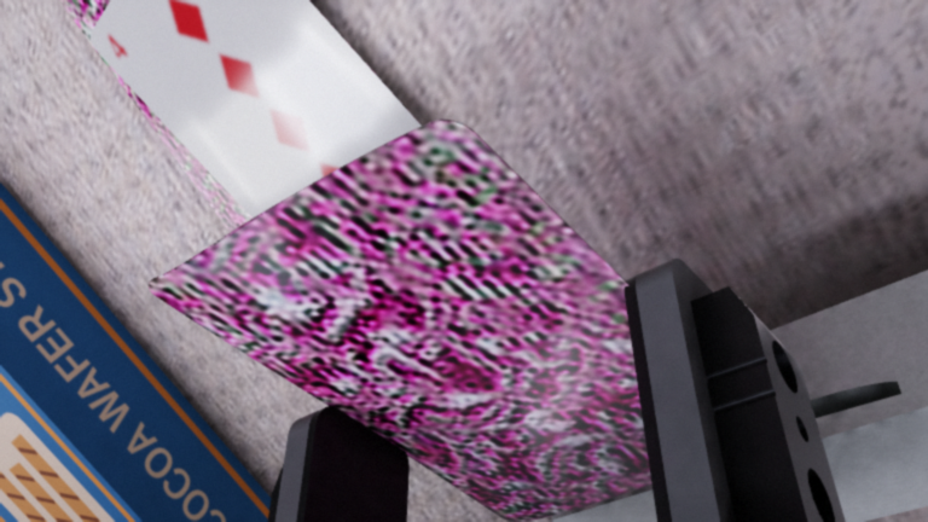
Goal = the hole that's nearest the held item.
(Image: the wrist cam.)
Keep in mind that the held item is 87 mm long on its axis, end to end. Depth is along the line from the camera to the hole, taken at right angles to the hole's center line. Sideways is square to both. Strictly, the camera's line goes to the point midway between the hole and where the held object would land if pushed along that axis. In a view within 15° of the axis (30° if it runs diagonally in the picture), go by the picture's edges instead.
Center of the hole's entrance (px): [731, 433]
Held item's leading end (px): [638, 488]
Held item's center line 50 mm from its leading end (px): [465, 356]
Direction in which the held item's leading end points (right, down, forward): [0.62, 0.54, 0.56]
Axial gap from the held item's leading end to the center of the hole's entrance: 9.2 mm
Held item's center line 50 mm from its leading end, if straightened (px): [454, 371]
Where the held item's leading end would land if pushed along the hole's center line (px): [664, 505]
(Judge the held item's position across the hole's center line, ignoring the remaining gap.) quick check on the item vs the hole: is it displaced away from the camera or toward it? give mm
away from the camera, 2.9 mm
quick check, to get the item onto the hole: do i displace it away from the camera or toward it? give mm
toward the camera, 2.9 mm
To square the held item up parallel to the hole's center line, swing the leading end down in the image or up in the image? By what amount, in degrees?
Up, 3°
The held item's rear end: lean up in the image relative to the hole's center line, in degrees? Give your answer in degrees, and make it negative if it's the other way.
3
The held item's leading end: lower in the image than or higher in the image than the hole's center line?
Lower
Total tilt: 3°
